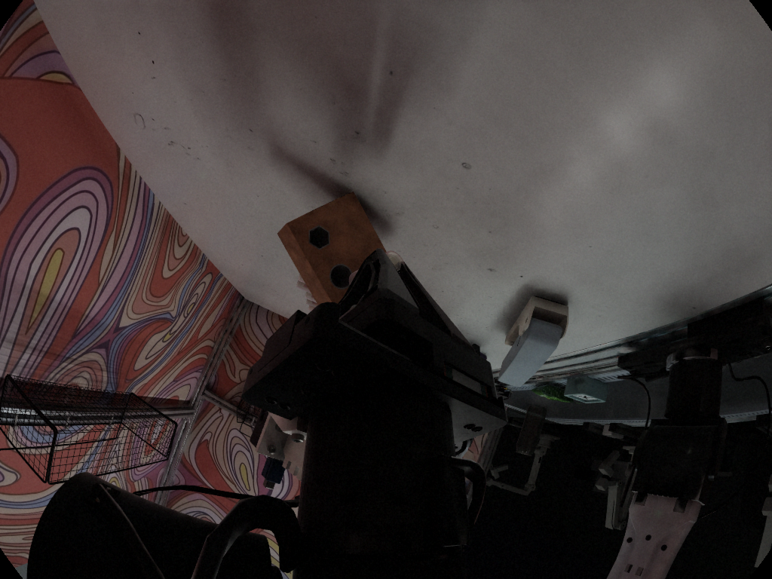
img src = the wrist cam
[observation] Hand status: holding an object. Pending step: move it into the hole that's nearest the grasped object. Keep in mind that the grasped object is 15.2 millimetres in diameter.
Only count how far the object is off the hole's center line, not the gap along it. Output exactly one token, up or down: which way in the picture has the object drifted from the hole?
down
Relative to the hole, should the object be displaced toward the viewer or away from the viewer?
Away from the viewer
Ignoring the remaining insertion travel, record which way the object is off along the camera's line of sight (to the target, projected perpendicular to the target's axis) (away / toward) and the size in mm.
Toward, 4.7 mm
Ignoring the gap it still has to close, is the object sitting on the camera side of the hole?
Yes
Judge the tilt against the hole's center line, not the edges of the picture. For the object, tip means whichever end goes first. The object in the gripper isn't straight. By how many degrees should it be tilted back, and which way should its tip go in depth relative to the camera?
13°, tip away from the camera
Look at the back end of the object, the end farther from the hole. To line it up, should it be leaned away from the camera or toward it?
Toward it
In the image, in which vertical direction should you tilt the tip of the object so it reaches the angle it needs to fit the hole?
Up
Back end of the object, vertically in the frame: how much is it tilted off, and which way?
9°, up
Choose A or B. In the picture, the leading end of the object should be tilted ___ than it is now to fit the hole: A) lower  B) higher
B
